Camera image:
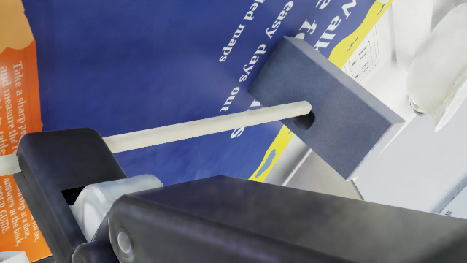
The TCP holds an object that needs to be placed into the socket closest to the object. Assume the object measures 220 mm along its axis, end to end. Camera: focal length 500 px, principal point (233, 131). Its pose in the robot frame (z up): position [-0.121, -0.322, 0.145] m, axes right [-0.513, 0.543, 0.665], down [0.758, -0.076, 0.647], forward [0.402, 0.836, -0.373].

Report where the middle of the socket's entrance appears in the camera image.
(303, 118)
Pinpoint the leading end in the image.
(306, 107)
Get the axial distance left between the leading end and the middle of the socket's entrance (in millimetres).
7.9 mm
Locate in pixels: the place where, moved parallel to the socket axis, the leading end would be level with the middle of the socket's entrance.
(313, 106)
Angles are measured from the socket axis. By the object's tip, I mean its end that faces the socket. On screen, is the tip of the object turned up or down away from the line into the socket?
up
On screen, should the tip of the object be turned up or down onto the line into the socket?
down
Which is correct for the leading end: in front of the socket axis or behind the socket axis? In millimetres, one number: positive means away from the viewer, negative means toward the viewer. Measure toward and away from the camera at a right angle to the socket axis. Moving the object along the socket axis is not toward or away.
-5.5
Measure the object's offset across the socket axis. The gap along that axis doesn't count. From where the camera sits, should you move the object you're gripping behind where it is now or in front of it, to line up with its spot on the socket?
Behind
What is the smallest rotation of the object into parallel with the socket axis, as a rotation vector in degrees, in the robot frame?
[-5, 0, -9]
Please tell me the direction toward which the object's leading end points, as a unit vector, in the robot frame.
[-0.16, 0.98, 0.08]
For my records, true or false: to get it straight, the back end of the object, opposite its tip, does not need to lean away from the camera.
True
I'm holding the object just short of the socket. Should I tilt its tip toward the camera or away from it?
Away from the camera.
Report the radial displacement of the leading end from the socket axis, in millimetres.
7.3 mm
